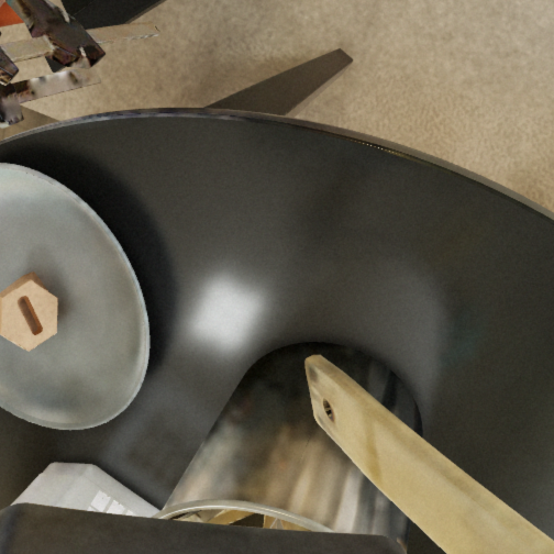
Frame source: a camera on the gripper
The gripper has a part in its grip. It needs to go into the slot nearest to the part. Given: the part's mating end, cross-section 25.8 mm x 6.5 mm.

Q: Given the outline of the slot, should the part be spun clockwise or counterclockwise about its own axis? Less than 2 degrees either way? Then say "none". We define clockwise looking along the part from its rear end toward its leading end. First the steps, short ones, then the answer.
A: Across its leading end, its midline runs from [307, 388] to [322, 383]
Matched to the slot, that would run from [308, 390] to [322, 382]
So it's rolled about 11° clockwise
So: counterclockwise
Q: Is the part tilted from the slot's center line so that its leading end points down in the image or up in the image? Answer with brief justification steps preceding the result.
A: Leading end at [315, 386]
50 mm back along its center line: [382, 453]
If it were straight, that would be at [435, 413]
The difference has a component of 49.7 px down in the image
At about 3.56 px/mm, that's 49.7 / 3.56 = 14.0 mm
Its rear end leans asin(14.0 / 50) = 16° that way, so its leading end points up in the image
So: up
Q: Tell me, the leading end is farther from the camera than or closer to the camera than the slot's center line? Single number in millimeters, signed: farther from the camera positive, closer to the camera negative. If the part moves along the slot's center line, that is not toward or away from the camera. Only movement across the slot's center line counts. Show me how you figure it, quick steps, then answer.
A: Leading end at [315, 386], slot at [30, 315]
Gap along the axis ≈ 282.4 mm
Pushed straight in, it lands at [29, 314]
Its miss has a component of 0.7 px closer to the camera
Scale that way ≈ 1.36 px/mm
Offset = 0.7 / 1.36 = 0.5 mm
So: -0.5
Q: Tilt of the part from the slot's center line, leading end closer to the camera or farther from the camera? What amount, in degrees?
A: farther, 17 degrees
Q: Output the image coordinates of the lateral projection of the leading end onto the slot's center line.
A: [316, 388]
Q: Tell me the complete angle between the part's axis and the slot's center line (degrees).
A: 23 degrees
